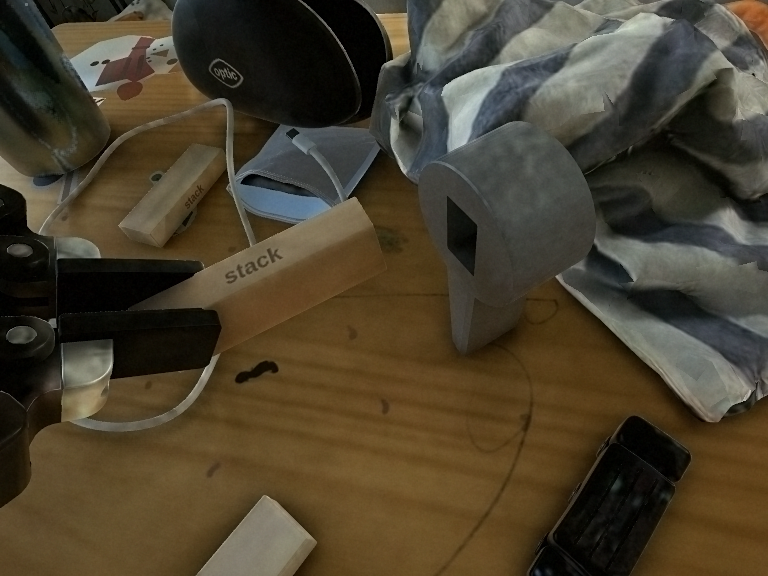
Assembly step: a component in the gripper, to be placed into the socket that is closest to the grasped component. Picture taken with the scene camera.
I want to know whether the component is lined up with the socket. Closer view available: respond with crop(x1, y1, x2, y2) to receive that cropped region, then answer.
crop(160, 0, 620, 460)
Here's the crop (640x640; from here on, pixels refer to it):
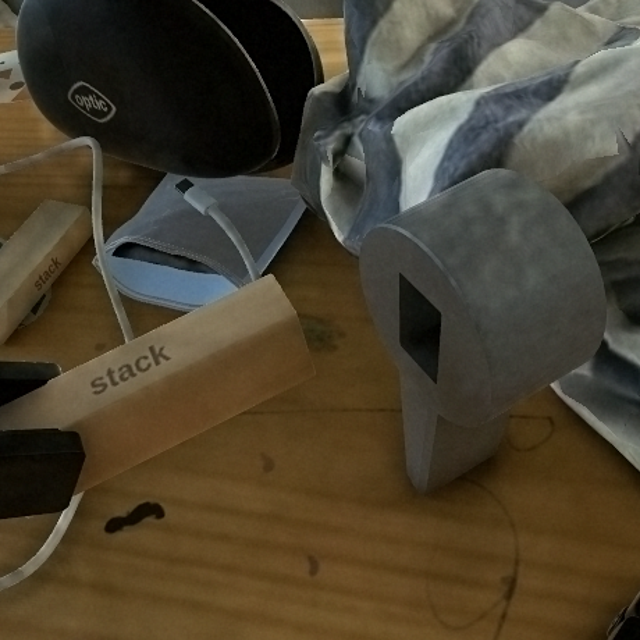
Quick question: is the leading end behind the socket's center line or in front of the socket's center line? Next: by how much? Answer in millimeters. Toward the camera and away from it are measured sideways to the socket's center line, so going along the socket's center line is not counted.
Behind, 9.3 mm
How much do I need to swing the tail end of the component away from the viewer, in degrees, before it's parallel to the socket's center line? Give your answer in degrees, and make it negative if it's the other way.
-7
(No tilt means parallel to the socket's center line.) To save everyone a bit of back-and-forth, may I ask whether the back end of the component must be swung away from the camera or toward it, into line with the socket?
Toward
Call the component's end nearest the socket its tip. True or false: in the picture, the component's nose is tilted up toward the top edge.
False
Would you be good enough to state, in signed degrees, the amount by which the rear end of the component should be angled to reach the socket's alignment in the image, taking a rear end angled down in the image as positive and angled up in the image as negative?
+2°
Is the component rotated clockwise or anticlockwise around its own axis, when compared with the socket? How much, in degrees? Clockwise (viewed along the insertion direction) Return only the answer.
Clockwise, 2 degrees
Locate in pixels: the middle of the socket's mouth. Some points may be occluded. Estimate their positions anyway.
(418, 330)
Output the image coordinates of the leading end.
(295, 325)
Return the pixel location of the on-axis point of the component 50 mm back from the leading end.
(97, 423)
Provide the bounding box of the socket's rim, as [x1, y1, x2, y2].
[399, 271, 441, 385]
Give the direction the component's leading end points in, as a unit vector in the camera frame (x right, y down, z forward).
[0.89, -0.45, 0.08]
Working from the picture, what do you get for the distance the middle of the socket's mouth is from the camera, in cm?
14.6 cm
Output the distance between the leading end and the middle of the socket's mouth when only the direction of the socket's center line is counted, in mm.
22.5 mm
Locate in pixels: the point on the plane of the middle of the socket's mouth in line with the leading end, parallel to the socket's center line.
(376, 283)
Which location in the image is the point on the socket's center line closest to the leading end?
(333, 377)
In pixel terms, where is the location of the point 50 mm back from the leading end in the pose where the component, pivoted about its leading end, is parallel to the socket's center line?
(95, 429)
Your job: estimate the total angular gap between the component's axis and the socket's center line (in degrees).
7 degrees
